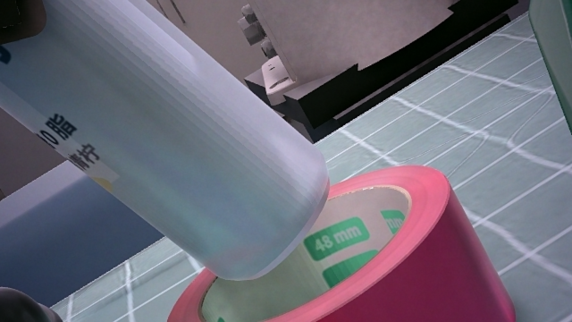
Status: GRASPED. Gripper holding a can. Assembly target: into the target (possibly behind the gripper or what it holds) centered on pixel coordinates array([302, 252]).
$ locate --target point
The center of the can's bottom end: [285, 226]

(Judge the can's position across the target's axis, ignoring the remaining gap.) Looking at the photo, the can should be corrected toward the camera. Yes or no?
Yes
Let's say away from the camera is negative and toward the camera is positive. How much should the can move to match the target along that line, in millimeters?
+7.7 mm
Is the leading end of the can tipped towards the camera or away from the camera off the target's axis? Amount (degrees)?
away, 1°
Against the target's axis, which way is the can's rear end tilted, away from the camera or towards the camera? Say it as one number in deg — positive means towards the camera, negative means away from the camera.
1
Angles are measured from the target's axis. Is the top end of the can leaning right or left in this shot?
Left.
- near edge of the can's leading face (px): [298, 247]
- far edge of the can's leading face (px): [274, 208]
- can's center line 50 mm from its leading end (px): [165, 128]
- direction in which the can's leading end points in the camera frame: [0.74, 0.62, 0.27]
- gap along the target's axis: 7.7 mm
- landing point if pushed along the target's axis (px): [296, 246]
